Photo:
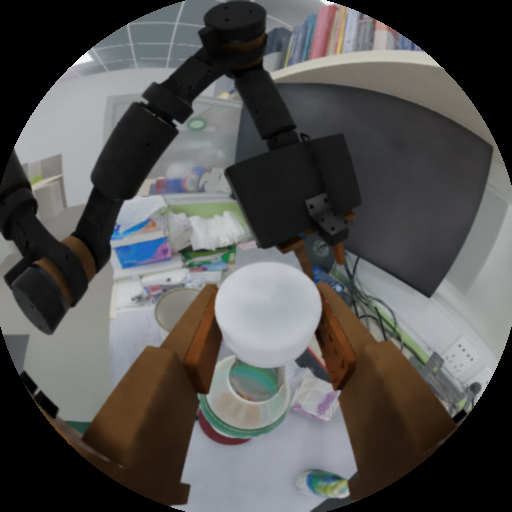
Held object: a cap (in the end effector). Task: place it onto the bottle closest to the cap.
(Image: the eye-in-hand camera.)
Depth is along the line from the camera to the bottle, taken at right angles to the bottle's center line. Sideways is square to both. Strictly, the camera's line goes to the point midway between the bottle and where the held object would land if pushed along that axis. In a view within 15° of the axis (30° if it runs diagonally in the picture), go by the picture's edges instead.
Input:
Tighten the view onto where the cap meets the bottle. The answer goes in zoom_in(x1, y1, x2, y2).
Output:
zoom_in(190, 260, 340, 410)
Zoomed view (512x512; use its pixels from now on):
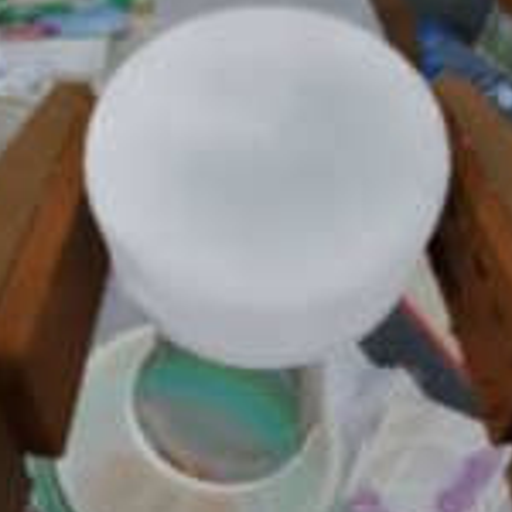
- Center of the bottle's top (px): (237, 377)
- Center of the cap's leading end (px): (265, 219)
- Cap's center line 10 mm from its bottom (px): (266, 169)
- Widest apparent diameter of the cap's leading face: 308 px
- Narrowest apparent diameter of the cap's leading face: 272 px
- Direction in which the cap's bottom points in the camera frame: [0.04, 0.73, 0.68]
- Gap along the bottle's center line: 29.7 mm
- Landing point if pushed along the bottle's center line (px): (216, 342)
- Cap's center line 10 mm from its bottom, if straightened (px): (289, 153)

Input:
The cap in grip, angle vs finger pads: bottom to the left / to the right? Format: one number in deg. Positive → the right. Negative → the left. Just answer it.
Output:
0

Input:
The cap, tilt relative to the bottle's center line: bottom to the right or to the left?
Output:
Right

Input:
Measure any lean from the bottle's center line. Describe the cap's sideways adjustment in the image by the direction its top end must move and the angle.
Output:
Right, 7°

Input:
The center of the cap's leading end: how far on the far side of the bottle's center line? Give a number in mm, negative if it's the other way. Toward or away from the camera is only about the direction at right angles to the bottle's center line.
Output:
3.6

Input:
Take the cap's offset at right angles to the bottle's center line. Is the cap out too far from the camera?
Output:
Yes

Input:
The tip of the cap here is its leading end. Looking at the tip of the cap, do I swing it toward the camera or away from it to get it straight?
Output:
Toward

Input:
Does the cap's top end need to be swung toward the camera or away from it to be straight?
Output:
The top end needs to be swung away from the camera.
